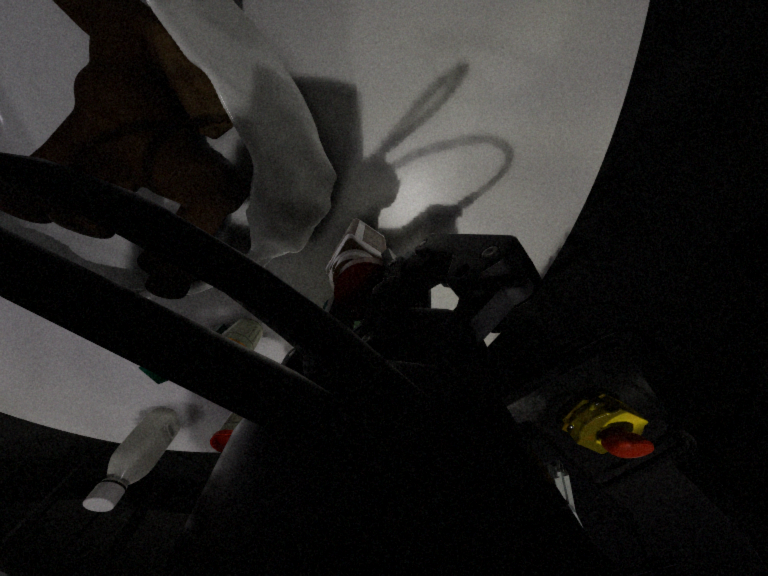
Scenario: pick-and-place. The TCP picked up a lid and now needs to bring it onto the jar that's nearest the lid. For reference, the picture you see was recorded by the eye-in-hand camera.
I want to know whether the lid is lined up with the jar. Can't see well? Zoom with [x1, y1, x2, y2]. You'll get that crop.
[290, 210, 440, 360]
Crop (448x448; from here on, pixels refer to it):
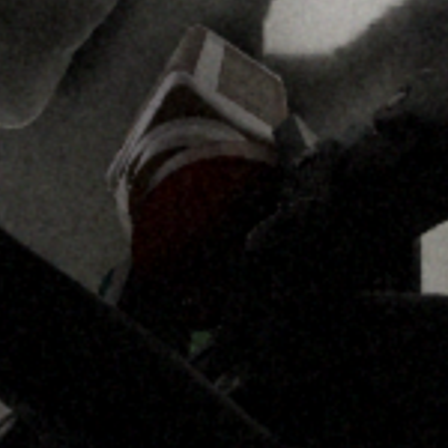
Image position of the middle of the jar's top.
(191, 206)
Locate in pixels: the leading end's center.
(228, 227)
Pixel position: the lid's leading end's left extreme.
(136, 215)
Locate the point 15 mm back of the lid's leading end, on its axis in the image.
(227, 252)
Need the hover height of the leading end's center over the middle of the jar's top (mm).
11 mm
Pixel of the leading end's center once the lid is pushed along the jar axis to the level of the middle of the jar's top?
(229, 209)
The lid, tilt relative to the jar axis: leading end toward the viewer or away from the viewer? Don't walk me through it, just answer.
away
